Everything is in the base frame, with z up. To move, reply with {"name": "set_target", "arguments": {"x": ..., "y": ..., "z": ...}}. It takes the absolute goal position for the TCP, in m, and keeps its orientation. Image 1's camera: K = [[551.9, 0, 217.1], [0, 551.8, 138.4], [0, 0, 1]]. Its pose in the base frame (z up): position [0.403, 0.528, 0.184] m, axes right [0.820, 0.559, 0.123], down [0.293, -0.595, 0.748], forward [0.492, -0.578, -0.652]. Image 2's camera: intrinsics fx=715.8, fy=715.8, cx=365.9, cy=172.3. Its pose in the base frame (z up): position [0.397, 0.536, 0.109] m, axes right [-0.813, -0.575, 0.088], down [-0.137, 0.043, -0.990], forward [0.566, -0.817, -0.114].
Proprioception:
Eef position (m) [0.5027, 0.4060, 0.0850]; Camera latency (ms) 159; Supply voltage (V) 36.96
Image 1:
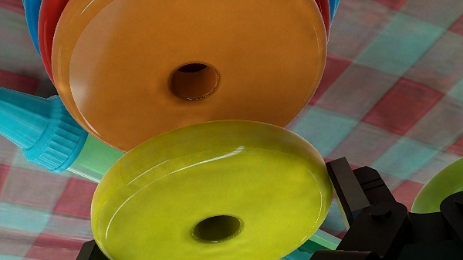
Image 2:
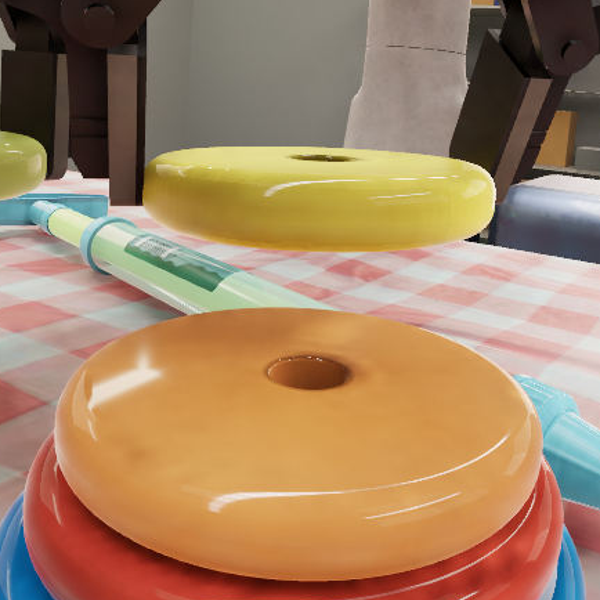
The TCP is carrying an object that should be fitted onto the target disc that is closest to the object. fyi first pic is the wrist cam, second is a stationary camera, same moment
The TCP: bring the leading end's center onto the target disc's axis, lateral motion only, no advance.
{"name": "set_target", "arguments": {"x": 0.4857, "y": 0.4274, "z": 0.0850}}
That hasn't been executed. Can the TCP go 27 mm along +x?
{"name": "set_target", "arguments": {"x": 0.5297, "y": 0.4060, "z": 0.0850}}
